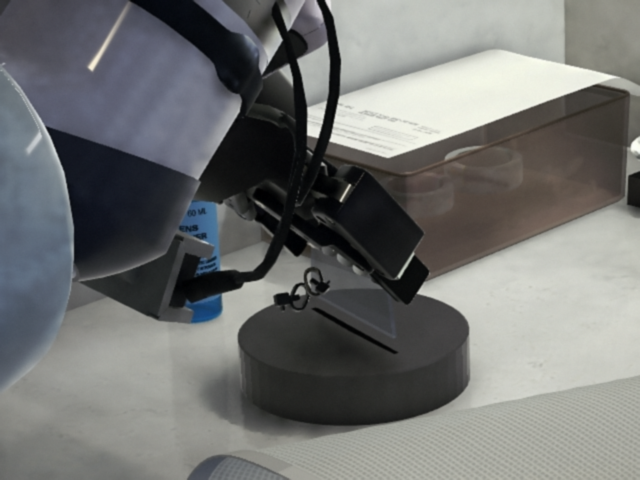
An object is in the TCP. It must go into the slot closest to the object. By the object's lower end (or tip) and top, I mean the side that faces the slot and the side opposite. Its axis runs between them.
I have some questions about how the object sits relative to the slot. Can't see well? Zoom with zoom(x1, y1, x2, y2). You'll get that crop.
zoom(280, 270, 430, 420)
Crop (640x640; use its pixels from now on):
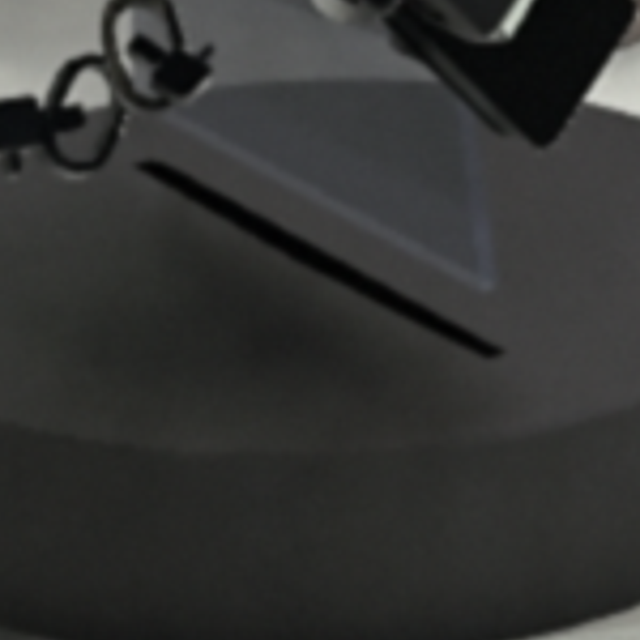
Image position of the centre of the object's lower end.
[309, 194]
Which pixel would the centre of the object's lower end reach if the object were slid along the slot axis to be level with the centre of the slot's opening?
[311, 255]
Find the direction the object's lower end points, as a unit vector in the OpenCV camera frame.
[0.10, 0.92, 0.39]
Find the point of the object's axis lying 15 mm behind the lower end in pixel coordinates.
[297, 79]
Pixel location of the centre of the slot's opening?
[312, 257]
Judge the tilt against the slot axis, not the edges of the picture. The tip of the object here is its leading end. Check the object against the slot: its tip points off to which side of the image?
Right
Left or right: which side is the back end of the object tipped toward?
Left
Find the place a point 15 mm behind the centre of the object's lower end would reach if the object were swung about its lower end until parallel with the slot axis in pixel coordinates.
[304, 76]
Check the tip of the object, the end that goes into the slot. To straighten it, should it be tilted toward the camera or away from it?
Toward the camera
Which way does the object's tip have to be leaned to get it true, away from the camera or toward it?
Toward
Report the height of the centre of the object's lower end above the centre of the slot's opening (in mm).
8
